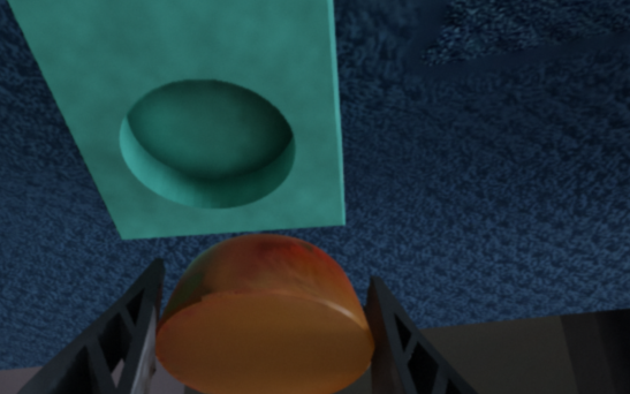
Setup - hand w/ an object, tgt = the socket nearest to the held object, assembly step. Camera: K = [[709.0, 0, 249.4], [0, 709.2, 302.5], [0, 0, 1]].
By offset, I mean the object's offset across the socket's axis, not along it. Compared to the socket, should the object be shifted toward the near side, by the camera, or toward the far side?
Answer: Toward the near side, 1 mm.
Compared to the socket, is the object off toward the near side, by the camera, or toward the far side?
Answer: Toward the far side, 1 mm.
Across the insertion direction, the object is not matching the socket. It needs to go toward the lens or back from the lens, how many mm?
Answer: Toward the lens, 1 mm.
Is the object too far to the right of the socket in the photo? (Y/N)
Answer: Y
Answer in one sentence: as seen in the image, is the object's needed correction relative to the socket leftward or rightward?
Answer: Its needed correction is leftward.
